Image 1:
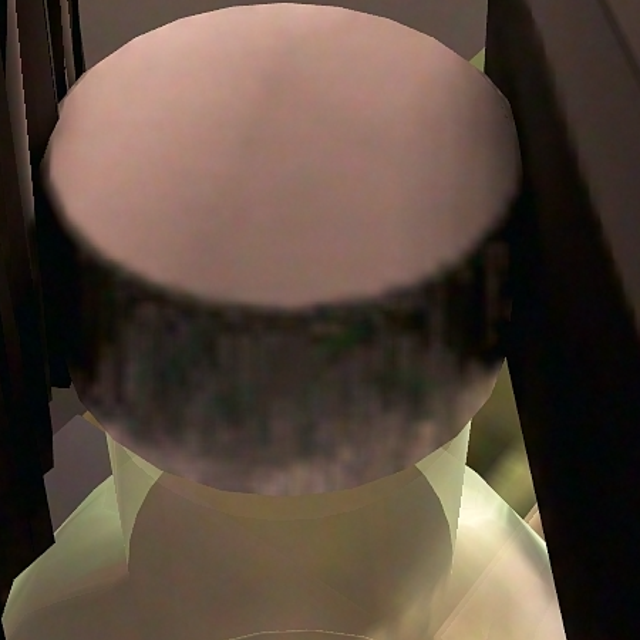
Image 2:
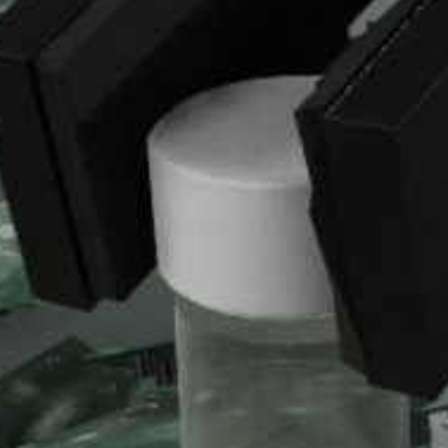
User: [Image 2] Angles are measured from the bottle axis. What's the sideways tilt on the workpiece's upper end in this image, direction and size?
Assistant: Left, 2°
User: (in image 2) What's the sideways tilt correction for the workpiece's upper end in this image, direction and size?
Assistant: Right, 2°
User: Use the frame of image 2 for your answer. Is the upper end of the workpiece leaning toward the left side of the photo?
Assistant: Yes
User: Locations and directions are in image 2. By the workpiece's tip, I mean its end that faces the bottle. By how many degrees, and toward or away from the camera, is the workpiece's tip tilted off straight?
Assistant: 2 degrees, away from the camera.
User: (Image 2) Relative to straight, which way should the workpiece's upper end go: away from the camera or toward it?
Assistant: Its upper end should go away from the camera.
